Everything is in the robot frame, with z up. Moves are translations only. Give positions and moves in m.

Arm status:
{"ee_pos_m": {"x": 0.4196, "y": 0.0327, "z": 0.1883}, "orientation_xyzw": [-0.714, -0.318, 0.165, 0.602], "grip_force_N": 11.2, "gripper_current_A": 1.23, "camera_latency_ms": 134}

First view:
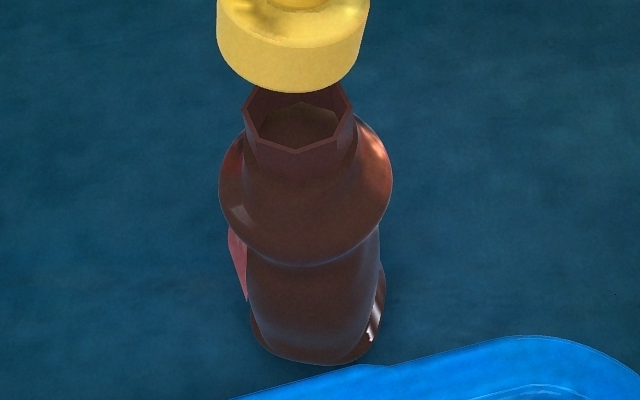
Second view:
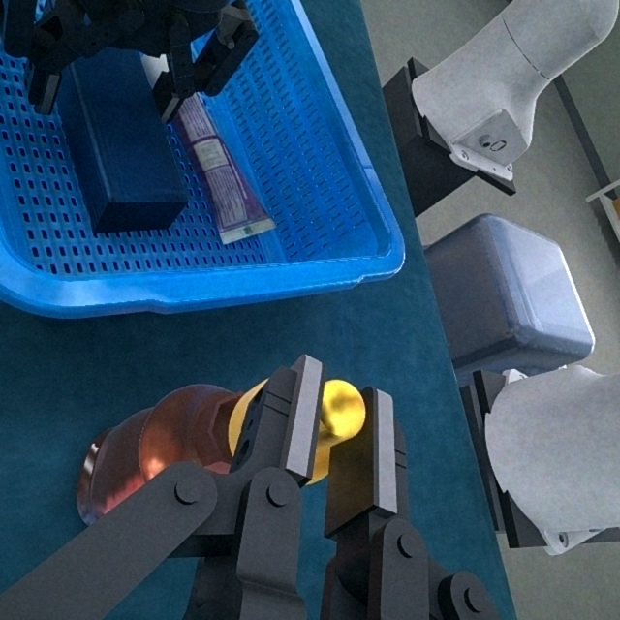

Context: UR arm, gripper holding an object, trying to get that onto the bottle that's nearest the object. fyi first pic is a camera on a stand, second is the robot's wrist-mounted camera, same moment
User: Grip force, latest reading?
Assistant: 11.2 N
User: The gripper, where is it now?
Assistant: {"x": 0.4196, "y": 0.0327, "z": 0.1883}
